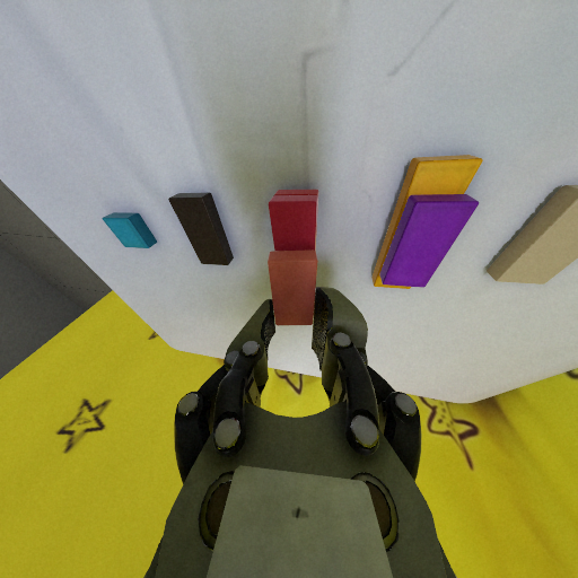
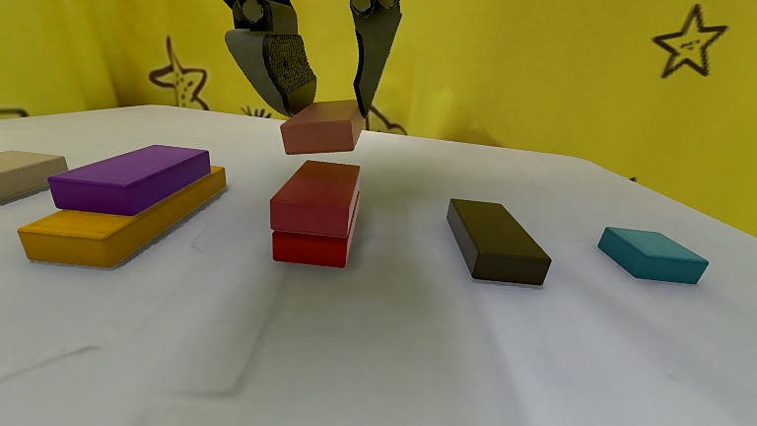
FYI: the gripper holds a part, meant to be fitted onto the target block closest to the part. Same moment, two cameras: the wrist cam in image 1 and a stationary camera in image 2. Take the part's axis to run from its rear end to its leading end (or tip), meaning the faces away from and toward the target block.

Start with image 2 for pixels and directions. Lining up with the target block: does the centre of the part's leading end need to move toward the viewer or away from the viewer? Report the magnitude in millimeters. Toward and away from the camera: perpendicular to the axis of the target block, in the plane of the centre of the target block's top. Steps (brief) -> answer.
Image 2: leading end at (331,136), target block at (323,179)
Image 1: leading end at (293,286), target block at (293,247)
Let g be the gap along the axis, d the offset away from image 2's camera, and s the offset to the right in image 2
s ≈ 3.0 mm
In image 2 it looks 21.5 mm out along the axis: 0.95 g + 0.31 d = 21.5
In image 1 it looks 27.2 mm out along the axis: 0.54 g + 0.75 d + 0.38 s = 27.2
Solving: g = 14.8 mm, d = 24.1 mm
Final answer: Toward, 24.1 mm
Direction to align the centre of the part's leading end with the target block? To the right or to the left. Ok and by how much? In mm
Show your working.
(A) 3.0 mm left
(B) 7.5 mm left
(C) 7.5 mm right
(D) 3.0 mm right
Leading end at (331,136), target block at (323,179)
Gap along the axis ≈ 14.7 mm
Pushed straight on, it lands at (330,164)
Its miss has a component of 6.3 px to the right
Scale that way ≈ 2.1 px/mm
Offset = 6.3 / 2.1 = 3.0 mm
Final answer: A
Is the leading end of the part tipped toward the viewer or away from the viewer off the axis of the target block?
Away
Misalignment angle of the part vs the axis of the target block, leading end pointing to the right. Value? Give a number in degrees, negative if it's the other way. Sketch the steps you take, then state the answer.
Leading end at (331,136)
10 mm back along its center line: (329,115)
If it were straight, that would be at (333,115)
The difference has a component of 3.9 px to the left
At about 2.09 px/mm, that's 3.9 / 2.09 = 1.9 mm
Its rear end leans asin(1.9 / 10) = 11° that way, so its leading end points to the right
Final answer: 11
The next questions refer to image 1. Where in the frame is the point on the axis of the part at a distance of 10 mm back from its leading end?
(293,295)
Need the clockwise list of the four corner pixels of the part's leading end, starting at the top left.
(269,250), (315,249), (311,313), (276,314)
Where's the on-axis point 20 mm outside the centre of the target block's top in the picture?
(288,263)
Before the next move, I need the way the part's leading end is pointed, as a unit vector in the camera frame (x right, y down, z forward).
[0.01, -0.64, 0.77]
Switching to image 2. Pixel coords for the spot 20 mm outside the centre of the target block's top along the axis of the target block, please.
(325,133)
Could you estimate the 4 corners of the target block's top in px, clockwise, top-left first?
(305,158), (361,165), (349,208), (267,199)
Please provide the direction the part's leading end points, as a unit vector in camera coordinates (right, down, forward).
[0.07, 0.88, 0.46]
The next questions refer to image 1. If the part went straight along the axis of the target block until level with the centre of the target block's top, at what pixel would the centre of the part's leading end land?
(296,273)
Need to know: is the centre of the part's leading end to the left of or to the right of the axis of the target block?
Right
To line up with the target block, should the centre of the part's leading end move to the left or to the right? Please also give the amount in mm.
Left, 6.9 mm
